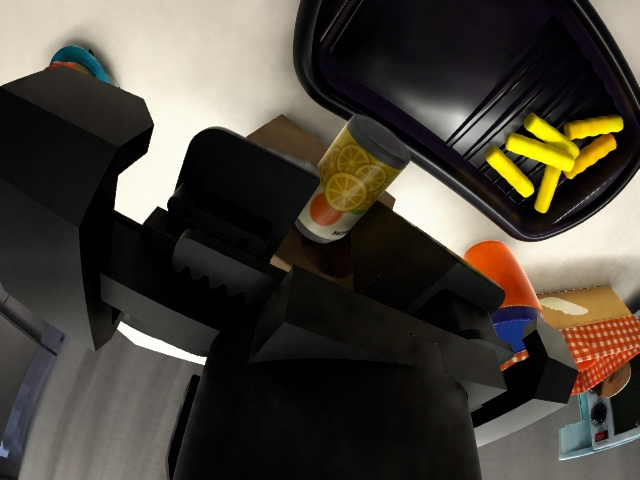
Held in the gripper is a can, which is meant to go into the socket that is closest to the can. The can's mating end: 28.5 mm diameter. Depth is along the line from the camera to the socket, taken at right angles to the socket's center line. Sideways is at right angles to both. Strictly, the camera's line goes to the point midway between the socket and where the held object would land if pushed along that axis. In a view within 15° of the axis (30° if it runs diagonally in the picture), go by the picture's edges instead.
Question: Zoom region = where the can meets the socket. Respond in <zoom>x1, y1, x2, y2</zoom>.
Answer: <zoom>210, 70, 470, 330</zoom>
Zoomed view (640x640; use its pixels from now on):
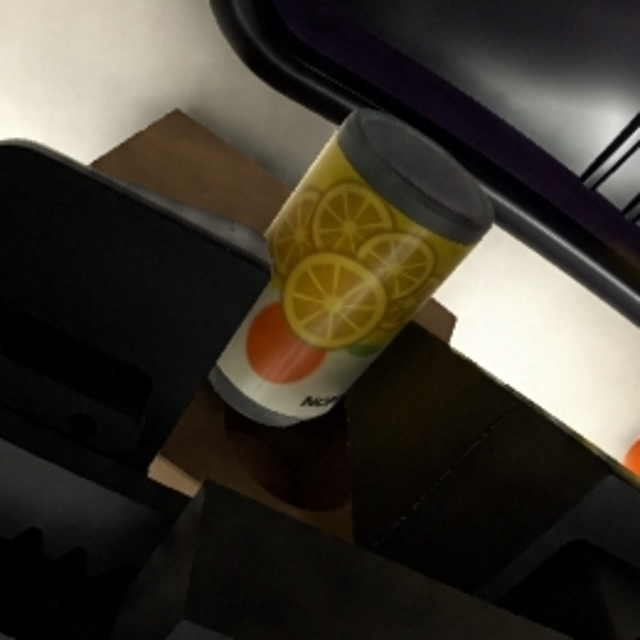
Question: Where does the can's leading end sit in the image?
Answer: (257, 377)
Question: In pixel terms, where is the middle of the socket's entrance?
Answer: (300, 435)
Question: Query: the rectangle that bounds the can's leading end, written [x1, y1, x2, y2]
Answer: [201, 330, 310, 428]
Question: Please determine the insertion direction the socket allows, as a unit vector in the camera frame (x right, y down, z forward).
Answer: [-0.48, 0.53, 0.70]
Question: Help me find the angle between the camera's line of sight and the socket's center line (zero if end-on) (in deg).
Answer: 46°
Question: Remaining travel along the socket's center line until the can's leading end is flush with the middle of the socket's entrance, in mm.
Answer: 7 mm
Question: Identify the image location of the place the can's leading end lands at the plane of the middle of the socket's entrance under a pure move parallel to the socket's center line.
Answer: (240, 398)
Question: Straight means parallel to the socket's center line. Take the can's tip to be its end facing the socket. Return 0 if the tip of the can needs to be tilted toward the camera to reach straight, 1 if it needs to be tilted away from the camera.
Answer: 1
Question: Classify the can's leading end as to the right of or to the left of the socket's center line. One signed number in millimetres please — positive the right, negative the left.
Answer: -14
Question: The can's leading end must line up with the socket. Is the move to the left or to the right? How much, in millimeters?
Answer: Right, 14 mm
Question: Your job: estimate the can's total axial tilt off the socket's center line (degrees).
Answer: 5°
